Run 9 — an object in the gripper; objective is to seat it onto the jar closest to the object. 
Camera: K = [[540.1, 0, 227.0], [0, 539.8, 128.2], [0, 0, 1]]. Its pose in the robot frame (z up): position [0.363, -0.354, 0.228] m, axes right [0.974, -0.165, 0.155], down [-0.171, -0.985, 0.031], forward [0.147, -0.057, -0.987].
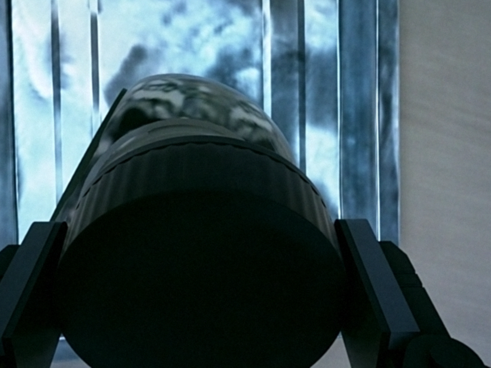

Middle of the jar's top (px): [185, 231]
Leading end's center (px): [202, 247]
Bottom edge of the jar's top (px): [186, 330]
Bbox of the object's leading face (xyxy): [70, 135, 332, 336]
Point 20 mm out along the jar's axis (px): [192, 249]
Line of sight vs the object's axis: 41 degrees
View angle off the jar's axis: 13 degrees
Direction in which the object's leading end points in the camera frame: [-0.03, -0.48, 0.88]
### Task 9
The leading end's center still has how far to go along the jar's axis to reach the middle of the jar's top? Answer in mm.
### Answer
Can't tell exactly from nearly end-on: roughly 10 to 27 mm. A look from the side would settle it.
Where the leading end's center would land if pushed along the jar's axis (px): [195, 230]
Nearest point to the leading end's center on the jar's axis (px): [192, 248]
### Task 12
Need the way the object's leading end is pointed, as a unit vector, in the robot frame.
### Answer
[0.19, 0.43, -0.89]
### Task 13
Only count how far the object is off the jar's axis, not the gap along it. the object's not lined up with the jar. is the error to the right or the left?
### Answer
to the right
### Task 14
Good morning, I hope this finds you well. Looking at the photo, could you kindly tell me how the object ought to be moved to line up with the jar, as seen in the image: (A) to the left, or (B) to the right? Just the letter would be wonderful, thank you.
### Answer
A
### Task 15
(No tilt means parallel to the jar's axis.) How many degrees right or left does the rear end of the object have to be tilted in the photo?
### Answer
6° right.
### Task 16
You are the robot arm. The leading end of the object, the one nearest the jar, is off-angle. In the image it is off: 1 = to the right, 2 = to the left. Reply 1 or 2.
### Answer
1
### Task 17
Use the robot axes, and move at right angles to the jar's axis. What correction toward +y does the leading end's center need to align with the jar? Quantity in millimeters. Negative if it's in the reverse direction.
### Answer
0
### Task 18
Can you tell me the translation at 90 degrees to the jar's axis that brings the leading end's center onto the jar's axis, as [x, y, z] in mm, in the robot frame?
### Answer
[-2.6, 0.3, 0.0]
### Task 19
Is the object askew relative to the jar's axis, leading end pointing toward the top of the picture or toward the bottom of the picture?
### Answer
Up
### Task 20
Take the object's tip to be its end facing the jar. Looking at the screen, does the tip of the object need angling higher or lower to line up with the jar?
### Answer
Lower
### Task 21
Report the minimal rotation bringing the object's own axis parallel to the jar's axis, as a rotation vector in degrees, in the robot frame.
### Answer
[-25, 11, 0]
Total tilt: 28 degrees
